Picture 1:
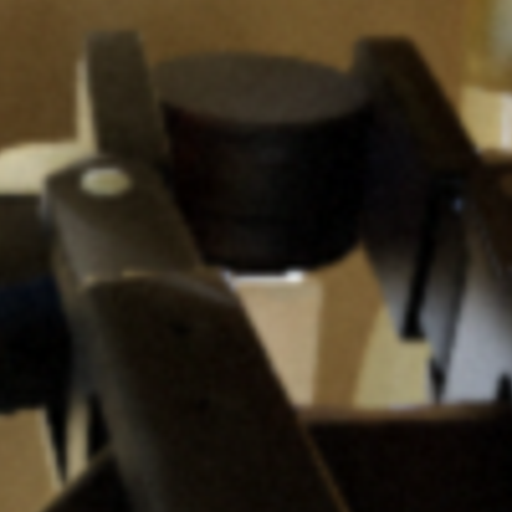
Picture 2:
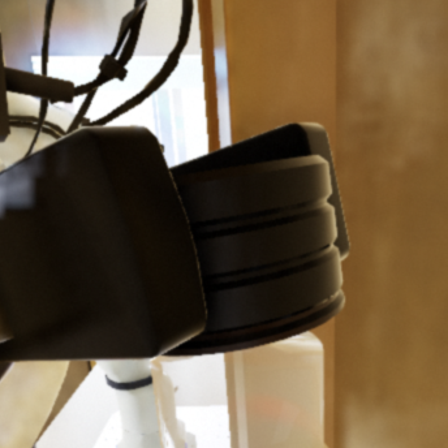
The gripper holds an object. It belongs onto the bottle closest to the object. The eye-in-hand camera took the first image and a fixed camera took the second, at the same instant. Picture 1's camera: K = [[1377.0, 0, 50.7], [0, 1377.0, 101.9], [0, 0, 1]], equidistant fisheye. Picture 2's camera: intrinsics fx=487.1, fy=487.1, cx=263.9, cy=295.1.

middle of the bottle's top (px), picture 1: [222, 282]
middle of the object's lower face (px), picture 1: [243, 227]
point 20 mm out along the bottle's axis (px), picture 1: [230, 126]
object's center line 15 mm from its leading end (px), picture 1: [252, 114]
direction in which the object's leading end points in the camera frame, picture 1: [-0.02, 0.95, 0.32]
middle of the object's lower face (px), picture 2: [234, 314]
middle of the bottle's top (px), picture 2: [237, 349]
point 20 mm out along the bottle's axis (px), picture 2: [228, 212]
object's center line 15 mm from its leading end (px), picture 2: [214, 203]
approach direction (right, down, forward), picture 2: [0.04, 0.95, 0.32]
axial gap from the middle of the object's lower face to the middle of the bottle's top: 6.7 mm
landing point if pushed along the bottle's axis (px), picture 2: [237, 359]
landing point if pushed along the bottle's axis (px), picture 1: [240, 277]
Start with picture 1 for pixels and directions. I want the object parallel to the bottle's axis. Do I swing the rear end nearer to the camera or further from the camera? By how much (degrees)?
further, 7.8°
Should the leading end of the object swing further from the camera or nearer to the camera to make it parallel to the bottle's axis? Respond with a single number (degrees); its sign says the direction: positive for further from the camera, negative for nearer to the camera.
-7.8
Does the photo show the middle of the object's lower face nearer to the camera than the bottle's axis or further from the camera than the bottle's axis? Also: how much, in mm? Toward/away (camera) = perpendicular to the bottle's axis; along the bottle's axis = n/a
further, 2.4 mm
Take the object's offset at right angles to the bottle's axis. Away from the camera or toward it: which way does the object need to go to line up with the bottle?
toward
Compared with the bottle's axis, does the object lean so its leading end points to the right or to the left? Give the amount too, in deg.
left, 1.3°
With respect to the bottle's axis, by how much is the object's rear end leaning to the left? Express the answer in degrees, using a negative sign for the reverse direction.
-1.3
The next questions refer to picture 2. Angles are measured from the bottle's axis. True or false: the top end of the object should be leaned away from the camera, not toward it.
False
